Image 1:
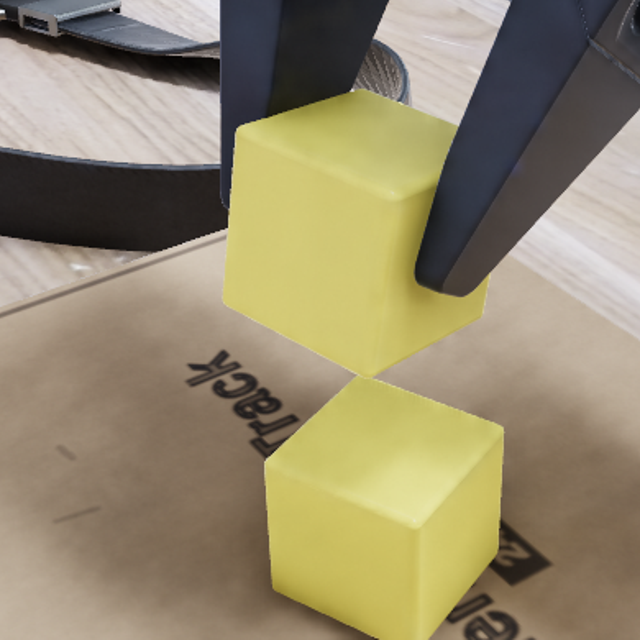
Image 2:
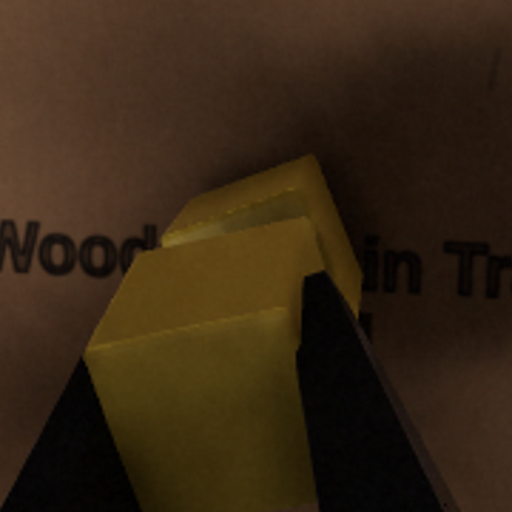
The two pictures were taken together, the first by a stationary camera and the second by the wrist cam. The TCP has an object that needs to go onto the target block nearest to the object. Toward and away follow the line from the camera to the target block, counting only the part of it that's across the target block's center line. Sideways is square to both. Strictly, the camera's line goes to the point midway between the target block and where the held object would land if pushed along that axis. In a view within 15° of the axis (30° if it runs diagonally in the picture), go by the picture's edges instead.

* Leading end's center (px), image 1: [353, 312]
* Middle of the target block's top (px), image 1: [385, 442]
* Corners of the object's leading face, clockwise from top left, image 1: [218, 305], [341, 252], [485, 319], [367, 383]
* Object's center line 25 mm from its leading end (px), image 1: [376, 137]
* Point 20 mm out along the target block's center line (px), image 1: [384, 325]
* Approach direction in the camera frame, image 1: [0.02, 0.83, 0.55]
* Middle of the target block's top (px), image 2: [257, 284]
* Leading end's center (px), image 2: [247, 313]
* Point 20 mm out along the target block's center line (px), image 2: [237, 332]
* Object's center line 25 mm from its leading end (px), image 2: [214, 425]
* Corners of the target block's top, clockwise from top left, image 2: [156, 237], [301, 184], [359, 331], [214, 380]
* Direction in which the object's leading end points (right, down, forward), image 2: [0.11, -0.24, 0.96]
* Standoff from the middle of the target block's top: 22.7 mm
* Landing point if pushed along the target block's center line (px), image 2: [268, 261]
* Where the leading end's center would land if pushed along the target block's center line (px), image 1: [356, 445]

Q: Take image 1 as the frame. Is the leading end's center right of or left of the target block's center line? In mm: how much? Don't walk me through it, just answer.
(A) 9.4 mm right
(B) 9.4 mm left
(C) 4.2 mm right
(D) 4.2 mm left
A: D

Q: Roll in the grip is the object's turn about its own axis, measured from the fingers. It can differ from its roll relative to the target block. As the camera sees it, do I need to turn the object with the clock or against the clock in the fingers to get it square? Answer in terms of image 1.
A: against

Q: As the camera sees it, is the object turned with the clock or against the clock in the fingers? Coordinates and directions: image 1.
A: with

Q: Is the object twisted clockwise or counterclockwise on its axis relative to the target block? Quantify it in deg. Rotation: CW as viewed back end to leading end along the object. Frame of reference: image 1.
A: Clockwise, 7°

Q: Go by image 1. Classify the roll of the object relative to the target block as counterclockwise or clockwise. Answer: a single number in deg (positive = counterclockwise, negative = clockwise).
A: -7

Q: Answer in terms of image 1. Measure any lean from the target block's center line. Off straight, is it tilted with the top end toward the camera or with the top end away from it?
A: Top away

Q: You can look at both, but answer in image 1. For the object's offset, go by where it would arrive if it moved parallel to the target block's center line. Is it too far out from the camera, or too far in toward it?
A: Too far in toward the camera, 0.8 mm.

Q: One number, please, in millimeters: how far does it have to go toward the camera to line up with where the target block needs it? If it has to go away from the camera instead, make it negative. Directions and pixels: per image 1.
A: -0.8 mm

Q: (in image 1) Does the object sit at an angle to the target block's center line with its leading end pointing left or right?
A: Left

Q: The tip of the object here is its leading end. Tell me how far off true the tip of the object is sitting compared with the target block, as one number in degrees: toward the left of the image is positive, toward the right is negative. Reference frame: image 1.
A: 8°

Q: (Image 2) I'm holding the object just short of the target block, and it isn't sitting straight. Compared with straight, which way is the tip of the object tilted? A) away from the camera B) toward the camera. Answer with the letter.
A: B

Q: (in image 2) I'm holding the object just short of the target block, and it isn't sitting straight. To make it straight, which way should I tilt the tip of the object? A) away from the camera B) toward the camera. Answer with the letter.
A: A
